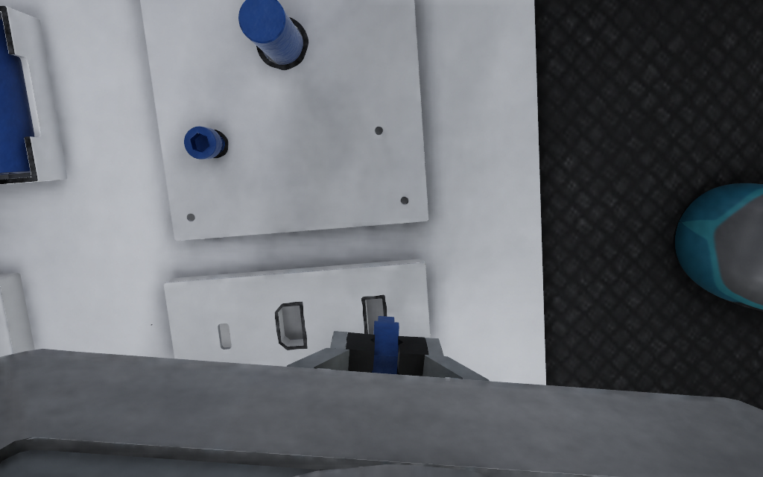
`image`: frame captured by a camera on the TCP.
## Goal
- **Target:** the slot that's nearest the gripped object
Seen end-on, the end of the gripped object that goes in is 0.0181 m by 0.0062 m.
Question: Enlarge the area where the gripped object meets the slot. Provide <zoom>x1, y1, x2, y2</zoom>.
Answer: <zoom>340, 260, 450, 370</zoom>
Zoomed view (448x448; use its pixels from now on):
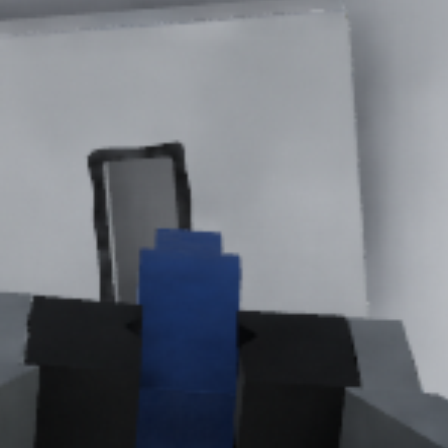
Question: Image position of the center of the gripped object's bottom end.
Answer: (182,320)
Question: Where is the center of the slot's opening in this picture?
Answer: (144,246)
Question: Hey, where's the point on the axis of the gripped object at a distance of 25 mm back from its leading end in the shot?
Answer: (182,442)
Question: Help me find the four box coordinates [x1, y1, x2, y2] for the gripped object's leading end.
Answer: [143, 227, 221, 410]
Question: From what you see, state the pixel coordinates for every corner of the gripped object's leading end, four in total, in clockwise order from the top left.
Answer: (156,227), (221,232), (207,410), (143,406)
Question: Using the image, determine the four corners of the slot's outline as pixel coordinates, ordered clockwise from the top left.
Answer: (102,161), (173,156), (186,331), (116,336)
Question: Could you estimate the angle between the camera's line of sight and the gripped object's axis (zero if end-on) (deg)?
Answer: 23 deg
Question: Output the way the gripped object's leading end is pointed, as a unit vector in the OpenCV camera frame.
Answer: [0.01, -0.22, 0.98]
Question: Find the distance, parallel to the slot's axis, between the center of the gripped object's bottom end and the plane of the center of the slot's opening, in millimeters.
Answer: 25.3 mm
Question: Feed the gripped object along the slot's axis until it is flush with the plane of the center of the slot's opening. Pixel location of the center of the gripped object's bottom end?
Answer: (180,237)
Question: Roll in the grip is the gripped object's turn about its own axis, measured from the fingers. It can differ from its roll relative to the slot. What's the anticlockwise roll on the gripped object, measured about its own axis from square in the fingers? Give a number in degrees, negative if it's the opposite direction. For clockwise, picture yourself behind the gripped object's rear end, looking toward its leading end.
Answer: 1
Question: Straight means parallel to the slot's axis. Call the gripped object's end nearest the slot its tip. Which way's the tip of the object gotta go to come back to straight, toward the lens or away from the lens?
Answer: Away
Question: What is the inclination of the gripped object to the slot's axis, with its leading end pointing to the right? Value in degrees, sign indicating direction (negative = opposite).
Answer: 0
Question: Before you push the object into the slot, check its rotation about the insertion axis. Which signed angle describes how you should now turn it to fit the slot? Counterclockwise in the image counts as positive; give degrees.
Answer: +8°
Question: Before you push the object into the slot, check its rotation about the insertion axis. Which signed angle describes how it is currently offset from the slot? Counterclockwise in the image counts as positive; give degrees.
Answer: -8°
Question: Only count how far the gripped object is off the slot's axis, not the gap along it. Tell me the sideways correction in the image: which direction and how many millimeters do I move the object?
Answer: Left, 3.8 mm
